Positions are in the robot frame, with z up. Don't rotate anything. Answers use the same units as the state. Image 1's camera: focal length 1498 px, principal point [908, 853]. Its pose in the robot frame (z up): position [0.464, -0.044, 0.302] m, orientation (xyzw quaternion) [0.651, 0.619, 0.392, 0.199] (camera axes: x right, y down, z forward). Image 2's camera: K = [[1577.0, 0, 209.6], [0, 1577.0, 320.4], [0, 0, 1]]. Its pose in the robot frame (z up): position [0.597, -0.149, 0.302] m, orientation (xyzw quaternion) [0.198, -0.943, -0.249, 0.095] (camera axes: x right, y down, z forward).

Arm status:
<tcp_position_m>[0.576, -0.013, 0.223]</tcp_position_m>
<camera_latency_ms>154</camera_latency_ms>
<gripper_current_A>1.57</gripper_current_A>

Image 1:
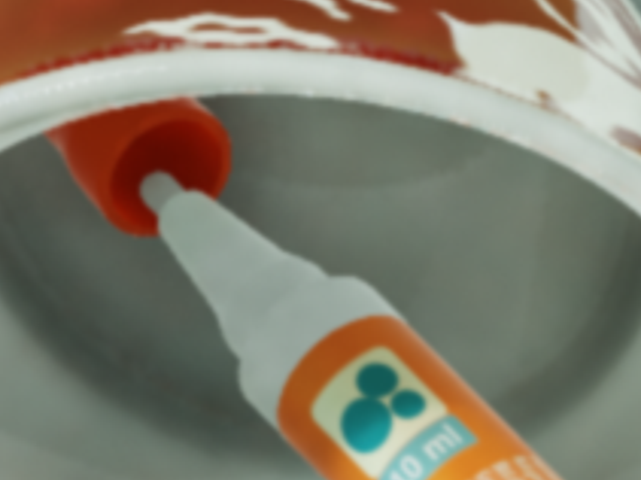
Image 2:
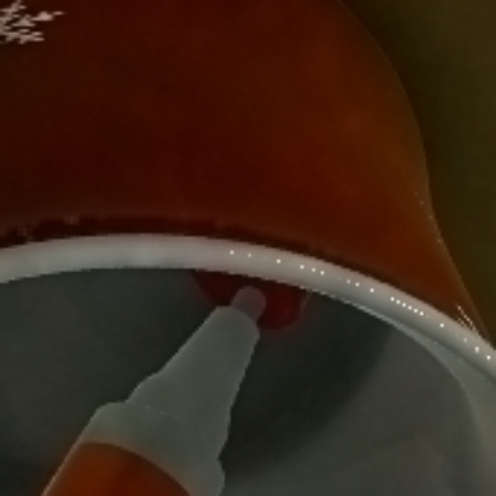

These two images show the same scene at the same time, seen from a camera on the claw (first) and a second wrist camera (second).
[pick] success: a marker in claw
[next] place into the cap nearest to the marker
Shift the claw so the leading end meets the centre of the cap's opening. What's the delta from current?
[0.001, 0.001, -0.003]
